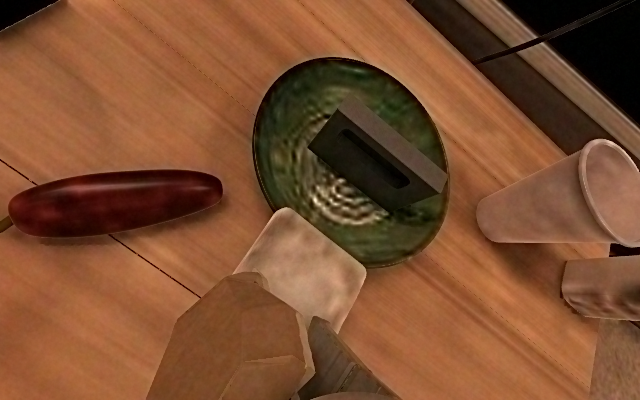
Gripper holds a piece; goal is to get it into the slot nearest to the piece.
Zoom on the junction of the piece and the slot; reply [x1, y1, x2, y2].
[190, 30, 500, 340]
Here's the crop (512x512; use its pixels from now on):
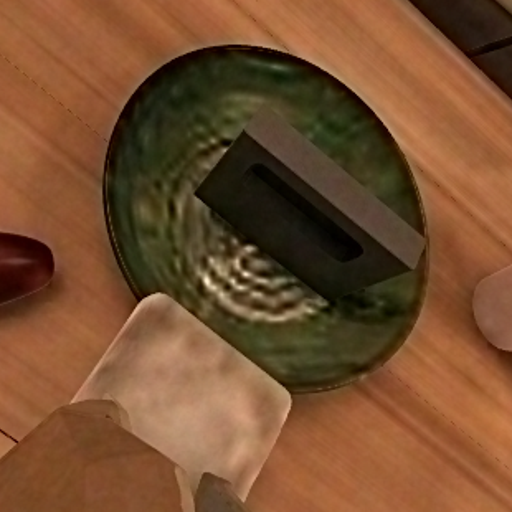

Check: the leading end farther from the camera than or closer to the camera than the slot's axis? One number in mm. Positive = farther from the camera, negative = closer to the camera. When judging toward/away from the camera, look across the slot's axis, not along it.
-26.9

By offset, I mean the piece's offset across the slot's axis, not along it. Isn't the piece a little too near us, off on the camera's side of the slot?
Yes

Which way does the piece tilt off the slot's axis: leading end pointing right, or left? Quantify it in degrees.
0°

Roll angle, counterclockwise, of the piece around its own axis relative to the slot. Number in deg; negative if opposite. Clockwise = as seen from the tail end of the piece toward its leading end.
-5

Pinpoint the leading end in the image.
(223,344)

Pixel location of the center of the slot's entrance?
(301,215)

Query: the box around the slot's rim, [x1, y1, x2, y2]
[242, 163, 362, 261]

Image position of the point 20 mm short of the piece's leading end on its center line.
(196,388)

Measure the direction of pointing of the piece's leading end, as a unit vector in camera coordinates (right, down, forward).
[0.50, -0.76, 0.40]

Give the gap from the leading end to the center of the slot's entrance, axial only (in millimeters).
91.2

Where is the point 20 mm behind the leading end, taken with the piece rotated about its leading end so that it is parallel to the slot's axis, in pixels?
(196,388)

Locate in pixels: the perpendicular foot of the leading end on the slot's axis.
(213,362)

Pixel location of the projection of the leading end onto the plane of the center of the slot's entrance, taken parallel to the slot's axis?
(319,185)
